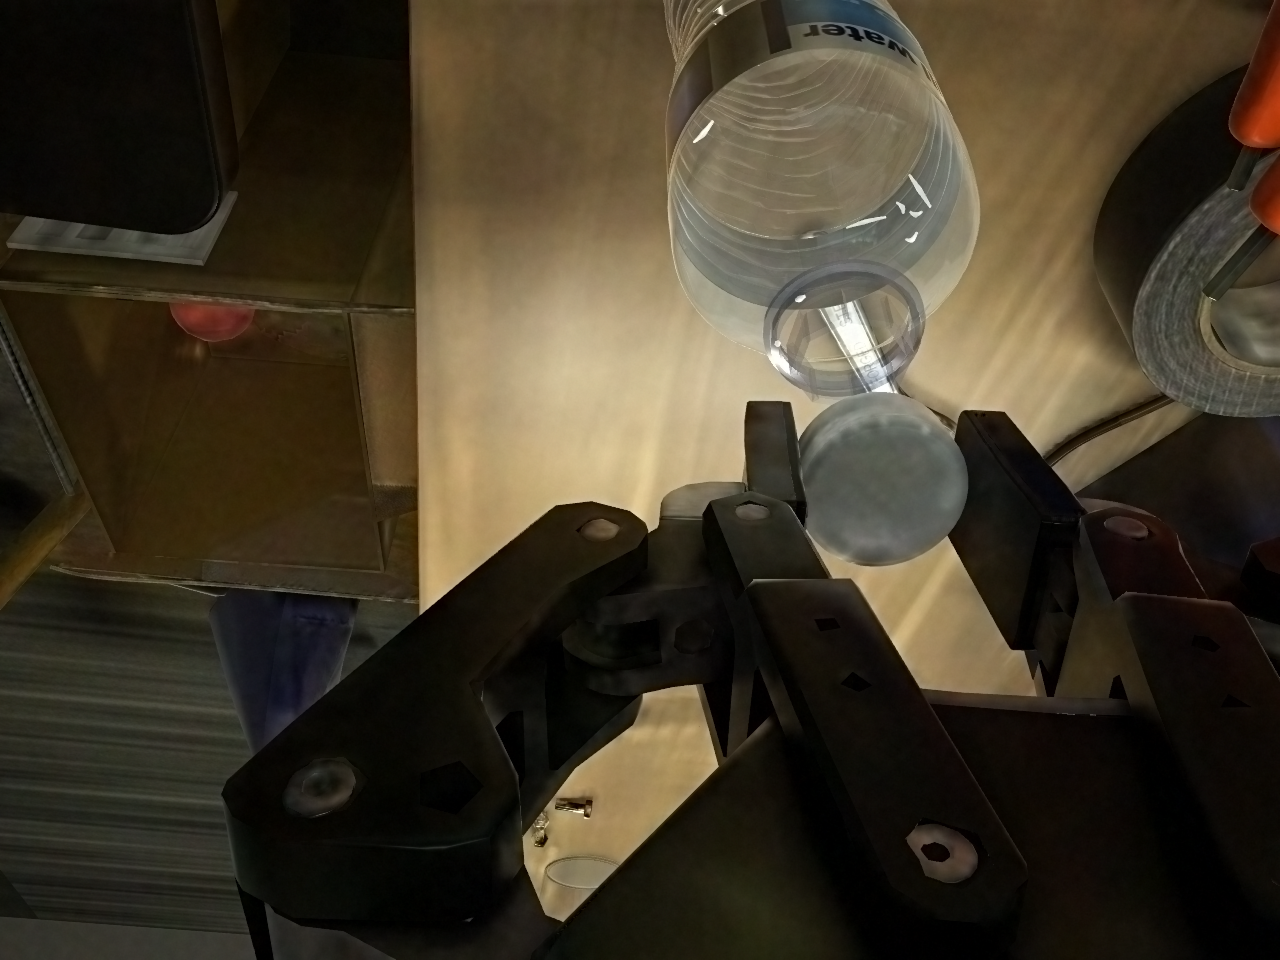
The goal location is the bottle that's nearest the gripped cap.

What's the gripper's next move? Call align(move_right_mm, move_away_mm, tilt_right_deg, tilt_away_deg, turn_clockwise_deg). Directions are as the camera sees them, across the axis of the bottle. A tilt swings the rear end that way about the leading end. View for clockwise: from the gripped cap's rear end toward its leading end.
align(0.0, -2.6, -4, 19, 0)
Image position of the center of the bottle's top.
[851, 364]
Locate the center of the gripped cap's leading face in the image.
[870, 467]
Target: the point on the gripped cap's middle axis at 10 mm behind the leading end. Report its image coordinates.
[881, 496]
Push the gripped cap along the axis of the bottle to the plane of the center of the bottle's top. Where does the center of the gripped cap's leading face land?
[853, 375]
